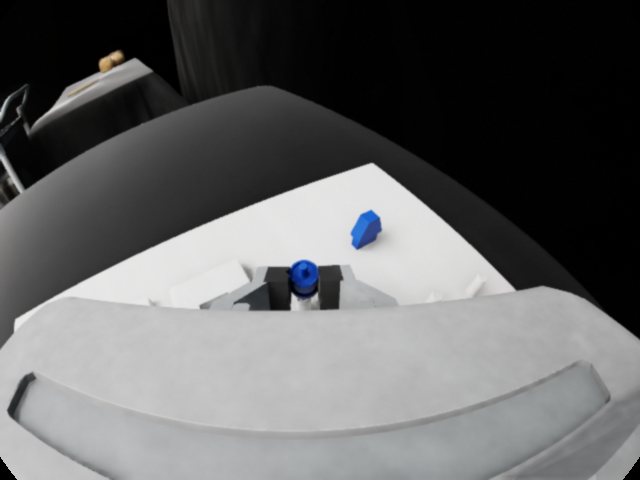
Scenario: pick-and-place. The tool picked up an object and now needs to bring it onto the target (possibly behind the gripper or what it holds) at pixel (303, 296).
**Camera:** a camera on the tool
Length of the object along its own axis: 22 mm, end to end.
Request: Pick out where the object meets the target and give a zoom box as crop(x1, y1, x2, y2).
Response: crop(270, 230, 370, 330)
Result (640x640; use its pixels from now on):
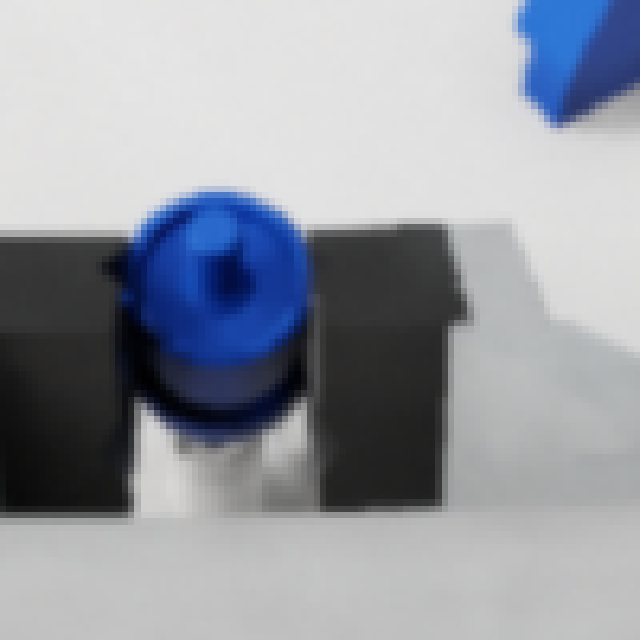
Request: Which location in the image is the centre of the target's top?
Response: (214, 428)
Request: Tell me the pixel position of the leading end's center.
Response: (221, 355)
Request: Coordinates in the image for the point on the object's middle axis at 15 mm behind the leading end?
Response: (218, 272)
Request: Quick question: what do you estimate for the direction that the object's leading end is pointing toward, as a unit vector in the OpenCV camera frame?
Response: [-0.03, 0.53, 0.85]
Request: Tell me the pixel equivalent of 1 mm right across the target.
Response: 11.9
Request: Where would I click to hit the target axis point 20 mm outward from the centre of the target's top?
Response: (212, 299)
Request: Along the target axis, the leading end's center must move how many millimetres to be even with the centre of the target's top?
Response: 16 mm
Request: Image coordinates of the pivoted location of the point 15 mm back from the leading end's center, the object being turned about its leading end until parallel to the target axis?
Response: (221, 242)
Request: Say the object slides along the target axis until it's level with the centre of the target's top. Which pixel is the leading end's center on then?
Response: (222, 451)
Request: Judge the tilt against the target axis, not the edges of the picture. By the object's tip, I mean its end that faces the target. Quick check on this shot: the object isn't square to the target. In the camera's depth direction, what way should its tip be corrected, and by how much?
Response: Toward the camera, 9°
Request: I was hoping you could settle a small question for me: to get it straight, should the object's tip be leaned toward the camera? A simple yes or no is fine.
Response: Yes
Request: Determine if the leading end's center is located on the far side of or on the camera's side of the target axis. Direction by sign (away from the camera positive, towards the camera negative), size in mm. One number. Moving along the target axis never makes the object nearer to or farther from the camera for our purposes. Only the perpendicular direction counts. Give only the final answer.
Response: -2
